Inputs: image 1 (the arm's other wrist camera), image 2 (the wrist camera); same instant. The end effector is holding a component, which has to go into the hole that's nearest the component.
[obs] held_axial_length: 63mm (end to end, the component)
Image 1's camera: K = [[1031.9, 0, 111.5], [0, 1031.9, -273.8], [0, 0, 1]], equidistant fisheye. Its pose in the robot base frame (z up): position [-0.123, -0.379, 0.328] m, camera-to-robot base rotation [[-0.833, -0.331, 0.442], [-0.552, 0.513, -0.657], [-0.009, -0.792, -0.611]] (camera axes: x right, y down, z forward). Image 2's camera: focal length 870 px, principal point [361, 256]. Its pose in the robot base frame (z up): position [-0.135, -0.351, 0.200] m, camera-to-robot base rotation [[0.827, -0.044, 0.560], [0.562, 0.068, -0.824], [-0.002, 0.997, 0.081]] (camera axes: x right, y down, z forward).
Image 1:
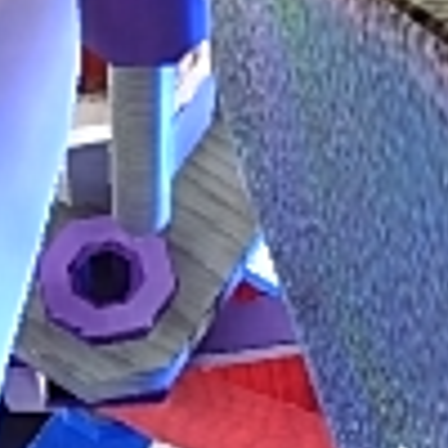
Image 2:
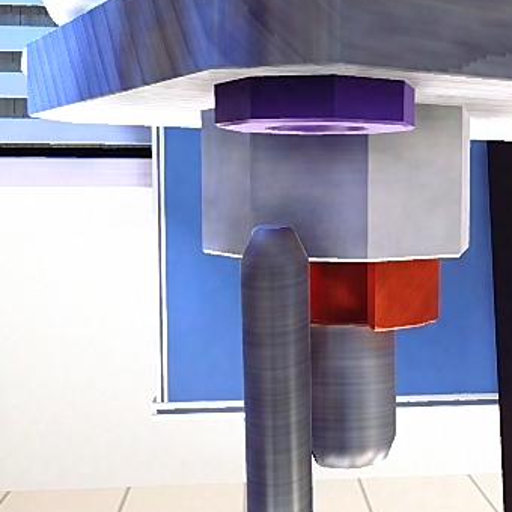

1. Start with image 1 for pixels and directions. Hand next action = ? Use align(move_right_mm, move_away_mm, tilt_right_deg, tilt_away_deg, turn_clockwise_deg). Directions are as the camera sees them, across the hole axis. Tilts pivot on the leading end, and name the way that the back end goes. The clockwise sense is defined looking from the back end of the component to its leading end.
align(-4.4, -2.9, 0, -5, 0)
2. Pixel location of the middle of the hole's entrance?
[106, 273]
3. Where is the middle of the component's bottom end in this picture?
[140, 226]
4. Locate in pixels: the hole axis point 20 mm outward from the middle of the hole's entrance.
[103, 211]
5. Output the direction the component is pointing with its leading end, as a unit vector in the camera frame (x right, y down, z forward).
[0.02, 0.84, 0.54]
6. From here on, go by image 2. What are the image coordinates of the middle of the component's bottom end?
[273, 226]
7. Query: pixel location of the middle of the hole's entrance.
[316, 128]
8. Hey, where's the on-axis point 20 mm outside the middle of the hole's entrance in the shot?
[317, 333]
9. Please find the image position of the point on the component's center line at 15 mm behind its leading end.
[277, 369]
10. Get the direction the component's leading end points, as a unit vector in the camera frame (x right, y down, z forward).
[0.00, -0.99, -0.17]
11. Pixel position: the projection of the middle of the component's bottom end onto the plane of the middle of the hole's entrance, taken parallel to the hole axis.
[273, 130]
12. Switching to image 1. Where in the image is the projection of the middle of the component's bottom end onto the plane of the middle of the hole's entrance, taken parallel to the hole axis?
[139, 254]
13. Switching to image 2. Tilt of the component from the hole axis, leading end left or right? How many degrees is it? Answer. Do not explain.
0.8° left
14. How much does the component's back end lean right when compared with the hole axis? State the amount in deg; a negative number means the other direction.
0.8
